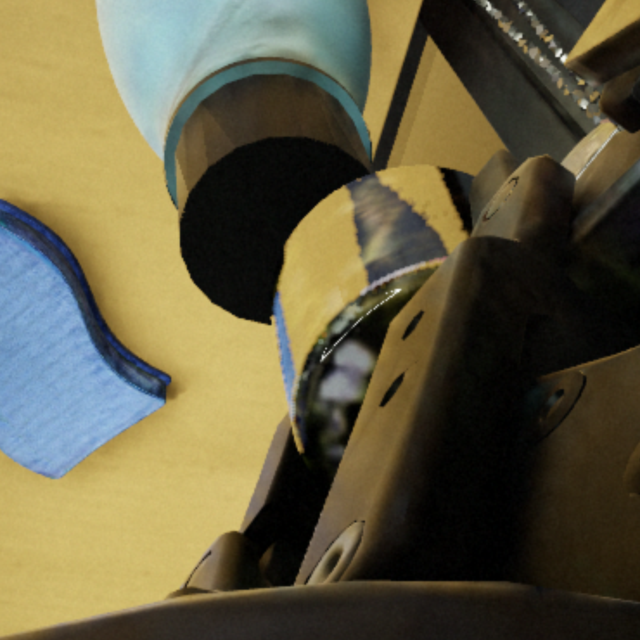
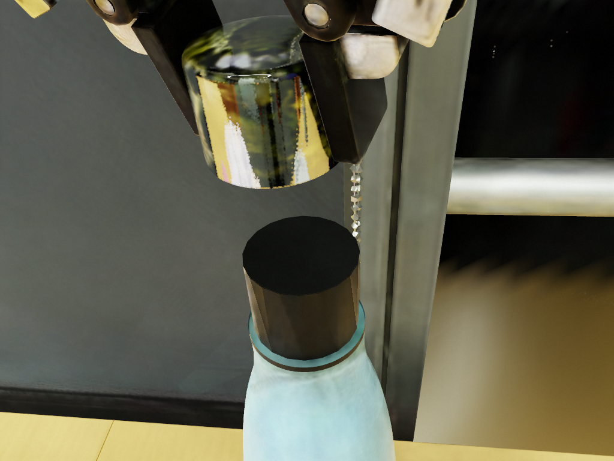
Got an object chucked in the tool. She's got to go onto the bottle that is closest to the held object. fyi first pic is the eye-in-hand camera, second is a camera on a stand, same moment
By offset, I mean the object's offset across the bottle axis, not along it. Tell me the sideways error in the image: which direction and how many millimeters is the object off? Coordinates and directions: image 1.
Right, 14.7 mm
